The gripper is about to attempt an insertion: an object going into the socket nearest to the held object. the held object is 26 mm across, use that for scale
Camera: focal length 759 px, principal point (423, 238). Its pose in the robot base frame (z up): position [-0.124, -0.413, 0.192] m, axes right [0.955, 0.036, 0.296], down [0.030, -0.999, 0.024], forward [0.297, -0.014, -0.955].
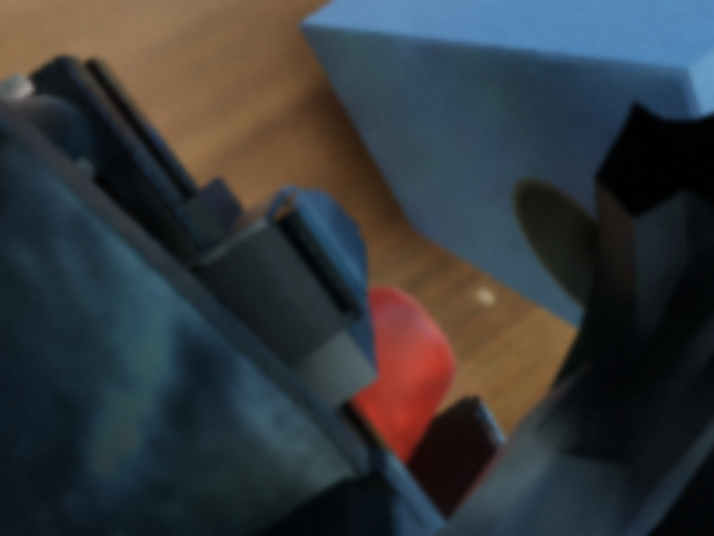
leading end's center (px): (429, 322)
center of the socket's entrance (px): (576, 258)
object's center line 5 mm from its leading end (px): (402, 343)
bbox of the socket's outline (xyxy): [517, 185, 643, 329]
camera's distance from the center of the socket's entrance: 12.4 cm
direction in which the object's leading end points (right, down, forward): [0.77, -0.59, 0.24]
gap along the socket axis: 26.2 mm
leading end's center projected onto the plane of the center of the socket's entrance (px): (563, 217)
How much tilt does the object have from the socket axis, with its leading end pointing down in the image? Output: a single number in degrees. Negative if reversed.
-1
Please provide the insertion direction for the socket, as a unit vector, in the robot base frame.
[0.79, 0.61, 0.00]
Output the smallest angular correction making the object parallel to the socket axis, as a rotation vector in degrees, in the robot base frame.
[1, -1, -1]
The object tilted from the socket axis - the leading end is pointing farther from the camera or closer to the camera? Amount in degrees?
farther, 1 degree
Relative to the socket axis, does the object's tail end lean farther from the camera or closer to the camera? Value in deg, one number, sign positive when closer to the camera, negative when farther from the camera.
1
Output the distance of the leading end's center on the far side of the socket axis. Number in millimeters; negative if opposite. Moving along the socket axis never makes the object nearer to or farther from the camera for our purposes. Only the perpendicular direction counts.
-6.6
